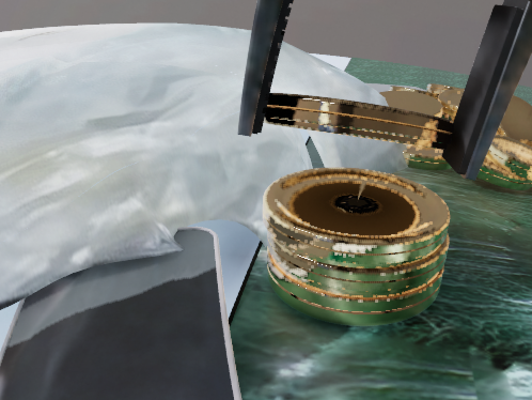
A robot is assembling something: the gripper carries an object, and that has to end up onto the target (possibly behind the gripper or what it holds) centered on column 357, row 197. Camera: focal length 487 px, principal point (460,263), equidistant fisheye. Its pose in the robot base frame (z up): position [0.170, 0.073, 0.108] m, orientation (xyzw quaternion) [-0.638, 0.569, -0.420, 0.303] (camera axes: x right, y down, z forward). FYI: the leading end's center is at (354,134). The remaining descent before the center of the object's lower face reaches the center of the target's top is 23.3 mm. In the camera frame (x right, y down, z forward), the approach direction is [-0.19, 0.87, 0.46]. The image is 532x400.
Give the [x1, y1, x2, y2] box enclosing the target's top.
[263, 166, 449, 241]

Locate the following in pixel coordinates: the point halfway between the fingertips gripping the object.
(352,171)

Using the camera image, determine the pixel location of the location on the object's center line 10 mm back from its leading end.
(359,108)

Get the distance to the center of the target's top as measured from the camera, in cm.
19.1 cm

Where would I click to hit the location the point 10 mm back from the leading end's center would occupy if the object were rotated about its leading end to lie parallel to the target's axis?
(358,109)

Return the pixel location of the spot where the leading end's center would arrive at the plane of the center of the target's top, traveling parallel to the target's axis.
(348,190)

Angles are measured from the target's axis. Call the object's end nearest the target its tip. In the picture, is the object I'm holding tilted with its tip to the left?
Yes

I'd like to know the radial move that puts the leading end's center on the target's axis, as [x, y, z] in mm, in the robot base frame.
[-5.4, -5.0, 0.0]

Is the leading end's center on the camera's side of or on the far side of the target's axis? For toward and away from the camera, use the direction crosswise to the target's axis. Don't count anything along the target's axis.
far side

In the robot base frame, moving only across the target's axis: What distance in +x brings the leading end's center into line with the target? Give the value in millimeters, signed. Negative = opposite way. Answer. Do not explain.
-5

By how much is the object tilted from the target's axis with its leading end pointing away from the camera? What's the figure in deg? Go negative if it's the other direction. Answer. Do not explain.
-14

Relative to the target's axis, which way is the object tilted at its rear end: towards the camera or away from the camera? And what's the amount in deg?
away, 14°
